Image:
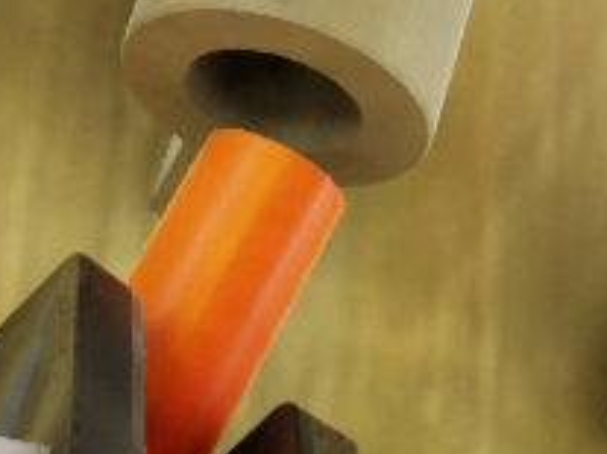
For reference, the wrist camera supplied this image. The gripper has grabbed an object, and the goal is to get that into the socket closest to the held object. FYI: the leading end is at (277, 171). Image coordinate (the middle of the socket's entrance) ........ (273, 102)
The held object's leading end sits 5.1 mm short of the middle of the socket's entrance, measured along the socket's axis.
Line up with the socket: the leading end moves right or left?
Left
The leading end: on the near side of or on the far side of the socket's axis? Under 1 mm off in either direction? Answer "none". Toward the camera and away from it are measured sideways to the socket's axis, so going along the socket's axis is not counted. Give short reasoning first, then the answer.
Leading end at (277, 171), socket at (273, 102)
Gap along the axis ≈ 5.1 mm
Pushed straight in, it lands at (292, 124)
Its miss has a component of 14.2 px to the far side
Scale that way ≈ 5.26 px/mm
Offset = 14.2 / 5.26 = 2.7 mm
Answer: Far side
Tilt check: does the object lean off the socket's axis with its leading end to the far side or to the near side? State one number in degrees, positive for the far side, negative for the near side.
-7
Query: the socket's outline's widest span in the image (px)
187
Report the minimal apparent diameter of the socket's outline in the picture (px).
91
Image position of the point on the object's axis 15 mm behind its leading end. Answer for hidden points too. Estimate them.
(200, 309)
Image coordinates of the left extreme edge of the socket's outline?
(183, 74)
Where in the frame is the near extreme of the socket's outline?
(287, 57)
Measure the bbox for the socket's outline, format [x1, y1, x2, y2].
[183, 49, 363, 153]
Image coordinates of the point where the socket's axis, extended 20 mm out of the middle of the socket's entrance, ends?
(210, 293)
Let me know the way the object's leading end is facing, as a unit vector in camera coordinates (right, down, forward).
[0.47, -0.83, 0.30]
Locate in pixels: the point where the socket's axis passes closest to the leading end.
(257, 150)
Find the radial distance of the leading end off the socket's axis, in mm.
3.5
